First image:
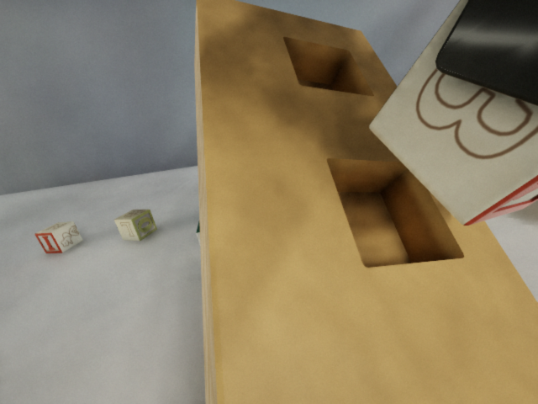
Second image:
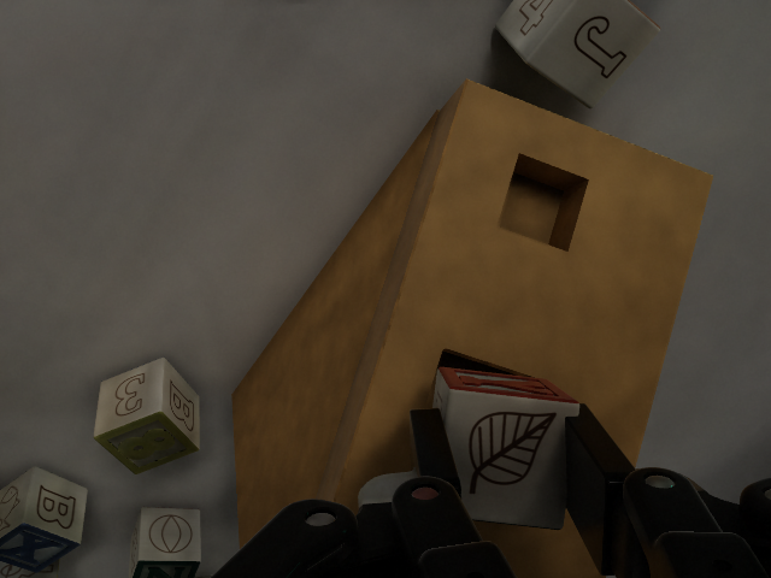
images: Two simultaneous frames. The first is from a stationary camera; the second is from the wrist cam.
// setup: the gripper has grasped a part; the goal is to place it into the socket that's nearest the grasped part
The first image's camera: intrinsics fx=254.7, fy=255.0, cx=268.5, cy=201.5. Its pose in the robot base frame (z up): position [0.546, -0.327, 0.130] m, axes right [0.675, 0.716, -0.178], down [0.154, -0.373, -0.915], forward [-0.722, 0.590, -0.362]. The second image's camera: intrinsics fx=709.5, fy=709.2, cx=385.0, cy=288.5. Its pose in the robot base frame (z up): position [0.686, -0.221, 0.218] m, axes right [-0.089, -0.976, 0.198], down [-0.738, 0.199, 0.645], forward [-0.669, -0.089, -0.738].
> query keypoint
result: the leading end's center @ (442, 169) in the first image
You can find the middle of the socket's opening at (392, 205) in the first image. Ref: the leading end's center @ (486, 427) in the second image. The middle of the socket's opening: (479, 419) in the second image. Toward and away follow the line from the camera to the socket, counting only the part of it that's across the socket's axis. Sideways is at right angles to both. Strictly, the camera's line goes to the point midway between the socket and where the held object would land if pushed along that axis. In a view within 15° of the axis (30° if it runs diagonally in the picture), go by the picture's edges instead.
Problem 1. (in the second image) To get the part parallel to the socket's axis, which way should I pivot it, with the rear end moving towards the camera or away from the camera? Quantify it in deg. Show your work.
Leading end at (486, 427)
30 mm back along its center line: (506, 460)
If it were straight, that would be at (528, 445)
The difference has a component of 13.7 px towards the camera
At about 4.21 px/mm, that's 13.7 / 4.21 = 3.3 mm
Its rear end leans asin(3.3 / 30) = 6° that way, so its leading end points away from the camera
So: away, 6°
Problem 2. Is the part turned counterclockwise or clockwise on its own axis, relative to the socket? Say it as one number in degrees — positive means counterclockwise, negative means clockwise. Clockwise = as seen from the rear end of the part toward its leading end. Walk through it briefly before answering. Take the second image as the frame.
Across its leading end, its midline runs from (430, 421) to (541, 433)
Matched to the socket, that would run from (432, 410) to (539, 444)
So it's rolled about 12° counterclockwise
So: +12
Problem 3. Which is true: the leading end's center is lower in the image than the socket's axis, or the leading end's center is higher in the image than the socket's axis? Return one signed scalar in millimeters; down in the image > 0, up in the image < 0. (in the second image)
+1.4
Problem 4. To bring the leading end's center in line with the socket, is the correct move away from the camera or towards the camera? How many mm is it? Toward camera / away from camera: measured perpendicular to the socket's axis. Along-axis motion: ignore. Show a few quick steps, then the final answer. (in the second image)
The second image: leading end at (486, 427), socket at (479, 419)
The first image: leading end at (442, 169), socket at (392, 205)
Let g be the gap along the axis, d the offset away from the second image's camera, and s the offset downward in the second image
s ≈ 1.4 mm
In the second image it looks 2.4 mm out along the axis: 0.33 g + 0.95 d - 0.01 s = 2.4
In the first image it looks 14.0 mm out along the axis: 0.78 g - 0.53 d + 0.33 s = 14.0
Solving: g = 15.4 mm, d = -2.8 mm
So: away, 2.8 mm
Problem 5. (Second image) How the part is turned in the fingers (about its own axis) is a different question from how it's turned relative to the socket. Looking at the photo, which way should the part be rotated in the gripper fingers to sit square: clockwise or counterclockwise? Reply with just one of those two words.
counterclockwise
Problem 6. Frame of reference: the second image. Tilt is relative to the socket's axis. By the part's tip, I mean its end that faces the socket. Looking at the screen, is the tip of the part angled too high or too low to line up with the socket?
Too high
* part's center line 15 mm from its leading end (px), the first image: (503, 114)
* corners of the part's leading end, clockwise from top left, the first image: (365, 127), (430, 133), (520, 211), (462, 229)
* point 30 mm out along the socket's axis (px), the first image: (497, 125)
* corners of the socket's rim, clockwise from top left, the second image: (443, 347), (547, 381), (515, 491), (408, 459)
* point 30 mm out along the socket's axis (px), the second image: (516, 434)
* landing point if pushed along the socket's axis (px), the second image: (469, 420)
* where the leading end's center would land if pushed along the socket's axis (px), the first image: (399, 202)
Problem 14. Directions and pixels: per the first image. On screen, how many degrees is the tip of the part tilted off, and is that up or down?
5°, down
